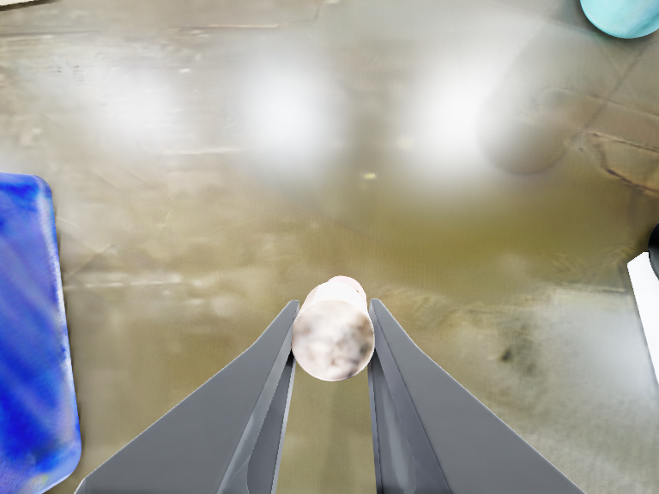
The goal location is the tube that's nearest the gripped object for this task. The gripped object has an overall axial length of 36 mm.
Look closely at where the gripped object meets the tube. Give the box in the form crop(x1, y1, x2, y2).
crop(270, 250, 390, 370)
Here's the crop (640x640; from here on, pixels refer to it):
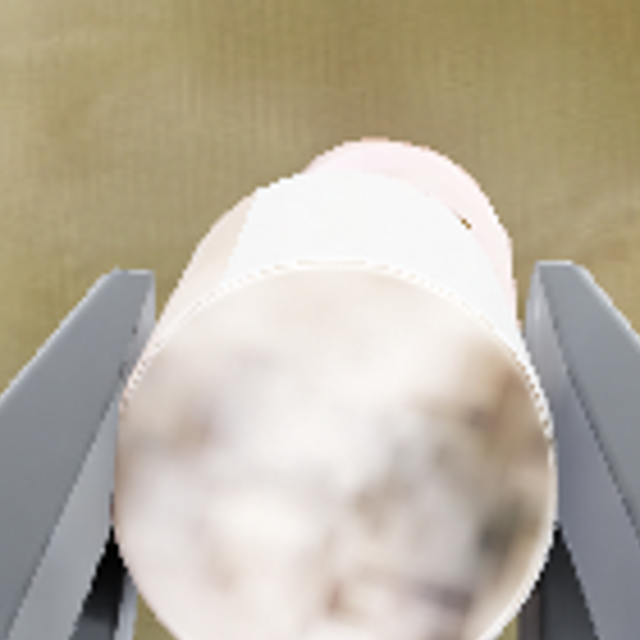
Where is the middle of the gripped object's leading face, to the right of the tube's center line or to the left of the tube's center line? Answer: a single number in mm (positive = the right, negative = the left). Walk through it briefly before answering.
Leading end at (340, 334), tube at (400, 291)
Gap along the axis ≈ 12.5 mm
Pushed straight on, it lands at (338, 316)
Its miss has a component of 61.9 px to the left
Scale that way ≈ 11.69 px/mm
Offset = 61.9 / 11.69 = 5.3 mm
Final answer: -5.3
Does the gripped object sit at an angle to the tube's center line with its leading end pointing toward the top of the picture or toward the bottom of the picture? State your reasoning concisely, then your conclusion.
Leading end at (340, 334)
30 mm back along its center line: (334, 452)
If it were straight, that would be at (345, 394)
The difference has a component of 59.3 px toward the bottom of the picture
At about 16.89 px/mm, that's 59.3 / 16.89 = 3.5 mm
Its tail end leans asin(3.5 / 30) = 7° that way, so its leading end points toward the top of the picture
Final answer: up
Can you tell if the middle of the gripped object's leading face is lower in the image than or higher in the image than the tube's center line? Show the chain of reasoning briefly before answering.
Leading end at (340, 334), tube at (400, 291)
Gap along the axis ≈ 12.5 mm
Pushed straight on, it lands at (338, 316)
Its miss has a component of 24.9 px toward the bottom of the picture
Scale that way ≈ 11.83 px/mm
Offset = 24.9 / 11.83 = 2.1 mm
Final answer: lower
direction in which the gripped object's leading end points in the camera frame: [0.03, -0.03, 1.00]
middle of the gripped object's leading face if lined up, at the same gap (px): (408, 306)
